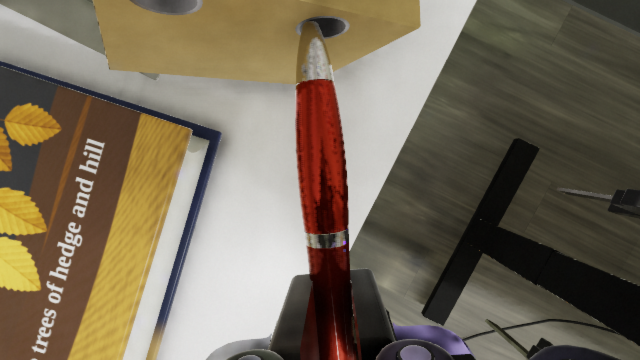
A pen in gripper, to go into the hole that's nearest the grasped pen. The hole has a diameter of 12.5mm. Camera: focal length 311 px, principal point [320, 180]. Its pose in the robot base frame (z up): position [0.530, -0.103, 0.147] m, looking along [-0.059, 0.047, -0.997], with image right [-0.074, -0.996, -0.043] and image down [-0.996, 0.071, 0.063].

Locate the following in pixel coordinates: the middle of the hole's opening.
[322, 28]
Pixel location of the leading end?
[310, 23]
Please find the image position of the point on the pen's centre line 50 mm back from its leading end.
[325, 217]
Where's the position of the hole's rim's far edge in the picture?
[322, 37]
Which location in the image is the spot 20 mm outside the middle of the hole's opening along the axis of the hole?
[327, 103]
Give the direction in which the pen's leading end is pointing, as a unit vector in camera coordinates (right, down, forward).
[-0.08, -0.99, -0.08]
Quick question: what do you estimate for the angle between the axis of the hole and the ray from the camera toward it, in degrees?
68 deg
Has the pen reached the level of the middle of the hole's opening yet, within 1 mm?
Yes
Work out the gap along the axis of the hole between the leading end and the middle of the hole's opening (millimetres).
1 mm
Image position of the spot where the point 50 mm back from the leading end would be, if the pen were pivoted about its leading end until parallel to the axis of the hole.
[322, 218]
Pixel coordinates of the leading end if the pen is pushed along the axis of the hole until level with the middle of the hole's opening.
[310, 21]
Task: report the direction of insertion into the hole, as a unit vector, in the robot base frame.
[1.00, -0.01, 0.00]
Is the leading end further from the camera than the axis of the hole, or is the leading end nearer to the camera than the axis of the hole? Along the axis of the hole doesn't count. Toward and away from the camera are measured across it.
Nearer
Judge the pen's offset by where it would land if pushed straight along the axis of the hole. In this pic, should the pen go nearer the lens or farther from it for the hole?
Farther
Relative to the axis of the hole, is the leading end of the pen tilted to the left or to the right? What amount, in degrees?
Left, 1 deg
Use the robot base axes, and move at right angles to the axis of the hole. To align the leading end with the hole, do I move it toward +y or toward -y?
-y
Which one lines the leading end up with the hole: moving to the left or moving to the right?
Right
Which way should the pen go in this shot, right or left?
It should go right.
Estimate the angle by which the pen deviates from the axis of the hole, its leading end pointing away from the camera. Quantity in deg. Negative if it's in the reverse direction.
-1
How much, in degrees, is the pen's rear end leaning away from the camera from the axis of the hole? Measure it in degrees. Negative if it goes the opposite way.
1
